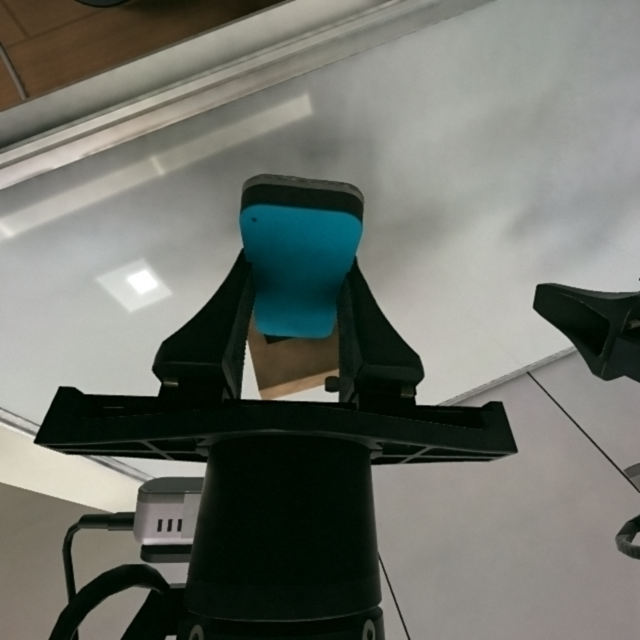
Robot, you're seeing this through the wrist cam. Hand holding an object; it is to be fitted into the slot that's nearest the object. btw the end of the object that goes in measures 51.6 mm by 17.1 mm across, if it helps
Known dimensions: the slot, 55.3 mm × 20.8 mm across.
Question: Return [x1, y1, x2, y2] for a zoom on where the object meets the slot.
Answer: [130, 150, 430, 450]
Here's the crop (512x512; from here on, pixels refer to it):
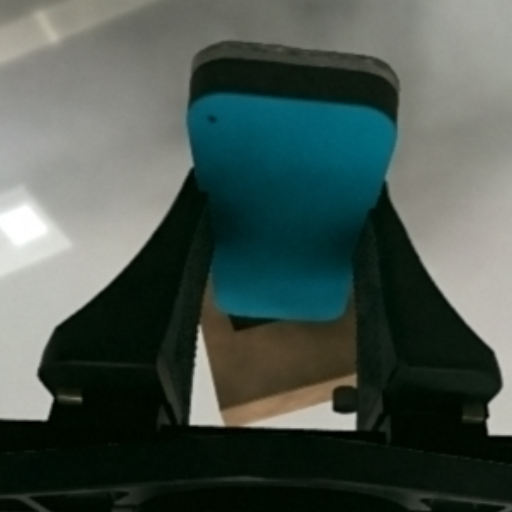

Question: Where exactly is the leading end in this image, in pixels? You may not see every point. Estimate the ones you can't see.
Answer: (280, 300)

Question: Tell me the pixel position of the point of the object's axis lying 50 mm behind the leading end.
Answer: (286, 227)

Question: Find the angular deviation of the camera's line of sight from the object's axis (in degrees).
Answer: 27.7°

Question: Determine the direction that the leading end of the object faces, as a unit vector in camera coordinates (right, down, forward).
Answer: [-0.10, 0.48, 0.87]

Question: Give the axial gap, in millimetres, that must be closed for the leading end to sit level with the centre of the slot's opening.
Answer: 20.9 mm

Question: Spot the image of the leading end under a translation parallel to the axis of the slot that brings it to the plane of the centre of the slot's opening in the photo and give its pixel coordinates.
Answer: (280, 321)

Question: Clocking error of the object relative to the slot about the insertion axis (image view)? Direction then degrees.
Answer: CW 18.5 deg

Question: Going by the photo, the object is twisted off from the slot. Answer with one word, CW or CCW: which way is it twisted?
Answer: CW

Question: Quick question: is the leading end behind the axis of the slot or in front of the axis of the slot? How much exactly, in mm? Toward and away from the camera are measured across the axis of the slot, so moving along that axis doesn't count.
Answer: In front, 12.0 mm

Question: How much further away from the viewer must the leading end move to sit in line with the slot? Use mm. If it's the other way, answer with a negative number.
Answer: +12.0

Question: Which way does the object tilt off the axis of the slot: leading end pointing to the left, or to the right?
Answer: Left

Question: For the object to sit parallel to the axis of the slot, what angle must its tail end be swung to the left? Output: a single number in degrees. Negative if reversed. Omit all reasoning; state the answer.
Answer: +1.7

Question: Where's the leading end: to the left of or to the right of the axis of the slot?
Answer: Left

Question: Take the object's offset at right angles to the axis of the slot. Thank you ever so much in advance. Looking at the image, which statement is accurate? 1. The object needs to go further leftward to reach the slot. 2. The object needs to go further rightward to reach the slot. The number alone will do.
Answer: 2

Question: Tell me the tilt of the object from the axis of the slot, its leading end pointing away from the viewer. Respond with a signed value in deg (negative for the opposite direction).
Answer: -1.6
